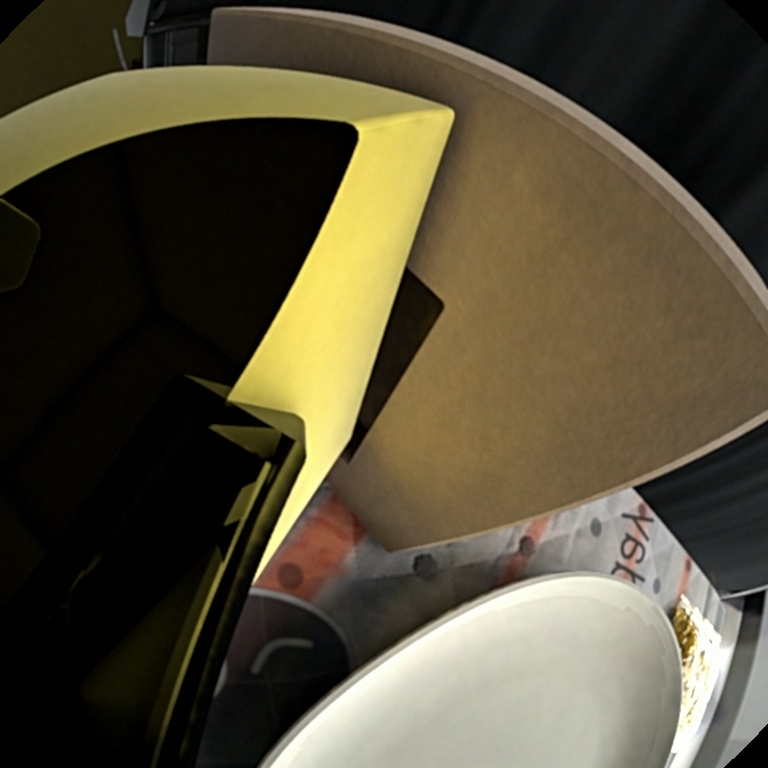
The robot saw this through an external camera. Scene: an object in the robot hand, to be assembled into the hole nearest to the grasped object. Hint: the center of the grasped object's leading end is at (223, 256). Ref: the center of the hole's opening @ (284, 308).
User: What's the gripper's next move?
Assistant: Swing the object's back end 13° up in the image and 15° away from the camera, pivoting on its leading end. Twist it 5° clockwise, as seen from its back end. Shift the object 13.2 mm down in the image and 11.6 mm away from the camera. Then push it straight in.
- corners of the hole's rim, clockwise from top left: (223, 119), (446, 304), (348, 465), (231, 311)
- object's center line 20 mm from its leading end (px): (125, 333)
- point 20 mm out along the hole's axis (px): (197, 352)
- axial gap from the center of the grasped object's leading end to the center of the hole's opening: 11.4 mm
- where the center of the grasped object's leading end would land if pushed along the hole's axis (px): (283, 234)
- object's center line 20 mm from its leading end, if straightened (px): (109, 310)
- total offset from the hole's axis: 17.6 mm
